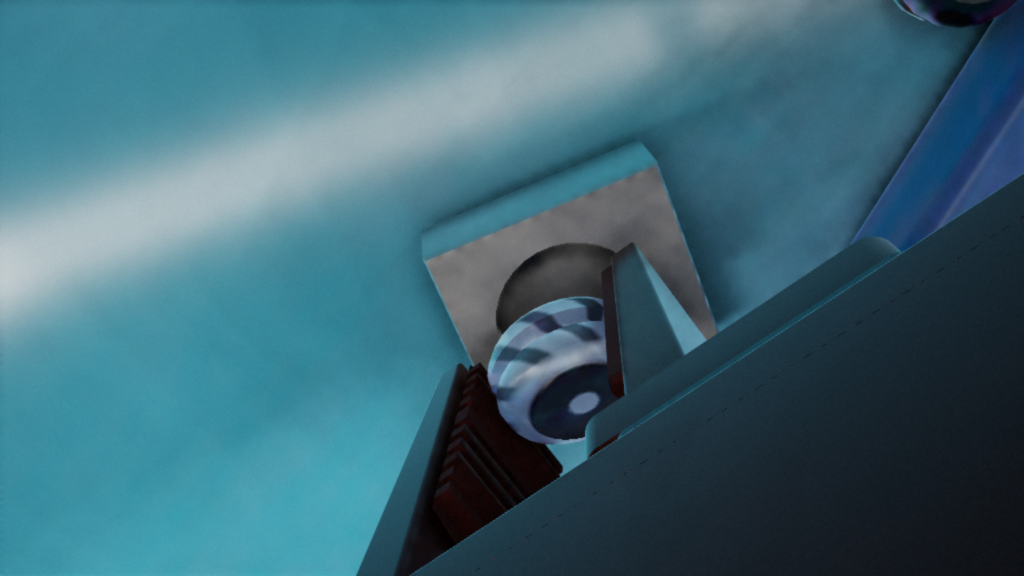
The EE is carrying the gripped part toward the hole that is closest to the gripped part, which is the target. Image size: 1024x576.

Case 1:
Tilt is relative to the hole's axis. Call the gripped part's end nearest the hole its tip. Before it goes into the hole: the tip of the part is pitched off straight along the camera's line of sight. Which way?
Toward the lens
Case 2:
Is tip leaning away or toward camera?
toward
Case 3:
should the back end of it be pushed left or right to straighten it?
left
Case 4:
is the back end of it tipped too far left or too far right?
right
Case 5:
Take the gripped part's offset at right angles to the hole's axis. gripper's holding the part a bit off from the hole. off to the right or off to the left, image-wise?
to the left
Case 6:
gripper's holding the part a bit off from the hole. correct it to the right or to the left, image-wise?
to the right
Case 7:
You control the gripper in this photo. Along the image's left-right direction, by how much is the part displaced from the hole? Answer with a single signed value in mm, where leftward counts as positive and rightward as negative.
+3.5 mm
